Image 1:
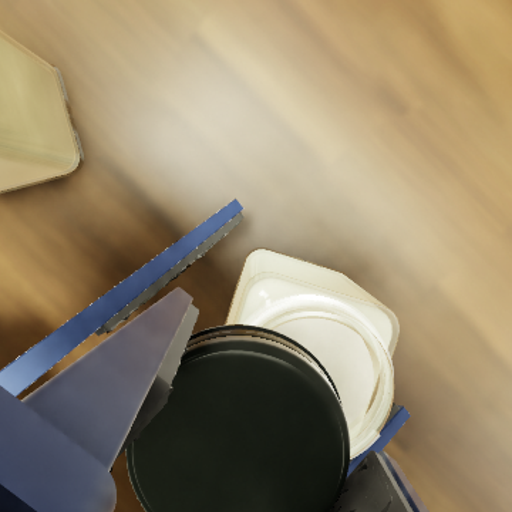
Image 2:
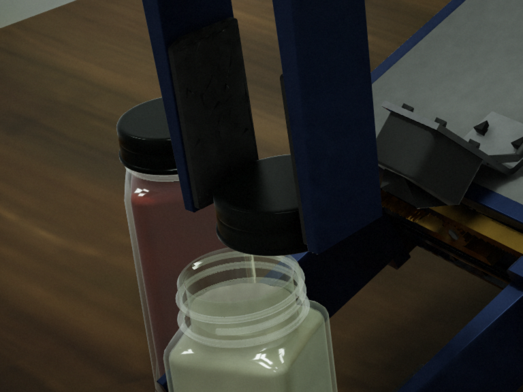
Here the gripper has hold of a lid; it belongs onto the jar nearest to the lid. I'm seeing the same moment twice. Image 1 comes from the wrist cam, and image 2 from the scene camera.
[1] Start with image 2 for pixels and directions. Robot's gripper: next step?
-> Shift the lid 16 mm to the left. Then slide it straight on.
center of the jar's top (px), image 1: [312, 390]
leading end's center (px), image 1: [238, 427]
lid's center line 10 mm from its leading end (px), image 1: [238, 447]
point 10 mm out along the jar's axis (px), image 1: [317, 404]
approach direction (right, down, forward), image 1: [0.01, -0.11, 0.99]
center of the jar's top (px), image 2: [238, 273]
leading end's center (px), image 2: [288, 222]
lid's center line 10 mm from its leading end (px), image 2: [283, 191]
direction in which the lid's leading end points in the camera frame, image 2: [0.14, 0.89, 0.43]
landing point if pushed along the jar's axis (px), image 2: [293, 264]
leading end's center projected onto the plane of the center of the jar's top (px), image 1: [239, 405]
